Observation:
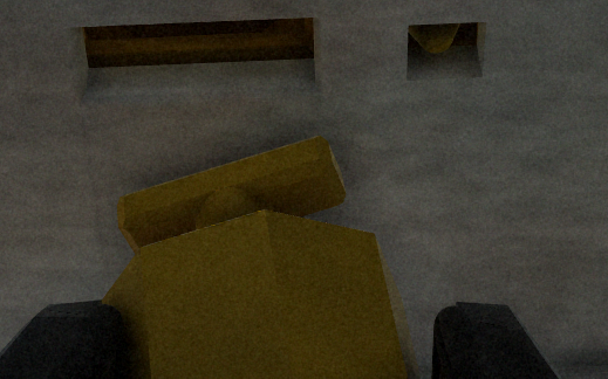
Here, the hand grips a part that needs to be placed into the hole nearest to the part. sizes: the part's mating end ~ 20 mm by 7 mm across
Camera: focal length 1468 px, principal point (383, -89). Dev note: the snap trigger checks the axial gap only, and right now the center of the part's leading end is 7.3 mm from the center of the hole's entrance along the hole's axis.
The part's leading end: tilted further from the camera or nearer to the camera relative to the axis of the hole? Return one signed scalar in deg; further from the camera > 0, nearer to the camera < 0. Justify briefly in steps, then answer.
If it were straight, the part would be seen about 49° from end-on
It's seen about 52° from end-on
Its tail end leans 52 - 49 = 3° further from the camera, so its leading end points nearer to the camera
Answer: -3
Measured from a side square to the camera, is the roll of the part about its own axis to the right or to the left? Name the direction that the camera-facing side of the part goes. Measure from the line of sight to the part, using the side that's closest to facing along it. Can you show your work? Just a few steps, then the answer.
Across its leading end, its midline runs from (125, 212) to (333, 149)
Square to the camera, that would run from (119, 199) to (336, 163)
So it's rolled about 12° to the left
Answer: left
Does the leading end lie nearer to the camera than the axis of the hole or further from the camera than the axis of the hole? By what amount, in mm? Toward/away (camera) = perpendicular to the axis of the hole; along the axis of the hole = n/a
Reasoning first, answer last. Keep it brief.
Leading end at (229, 180), hole at (197, 62)
Gap along the axis ≈ 7.3 mm
Pushed straight in, it lands at (230, 122)
Its miss has a component of 59.5 px further from the camera
Scale that way ≈ 7.46 px/mm
Offset = 59.5 / 7.46 = 8.0 mm
Answer: 8.0 mm further
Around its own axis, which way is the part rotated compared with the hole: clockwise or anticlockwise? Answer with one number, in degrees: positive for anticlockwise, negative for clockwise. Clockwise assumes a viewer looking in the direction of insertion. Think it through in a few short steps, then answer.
Across its leading end, its midline runs from (125, 212) to (333, 149)
Matched to the hole, that would run from (119, 196) to (336, 165)
So it's rolled about 14° anticlockwise
Answer: 14
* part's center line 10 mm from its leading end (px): (242, 271)
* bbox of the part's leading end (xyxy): [112, 126, 342, 233]
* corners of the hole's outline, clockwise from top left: (73, 32), (313, 22), (315, 90), (84, 100)
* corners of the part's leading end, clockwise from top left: (112, 191), (323, 126), (342, 170), (138, 233)
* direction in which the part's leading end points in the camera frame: [-0.19, -0.65, 0.73]
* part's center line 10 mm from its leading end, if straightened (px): (228, 269)
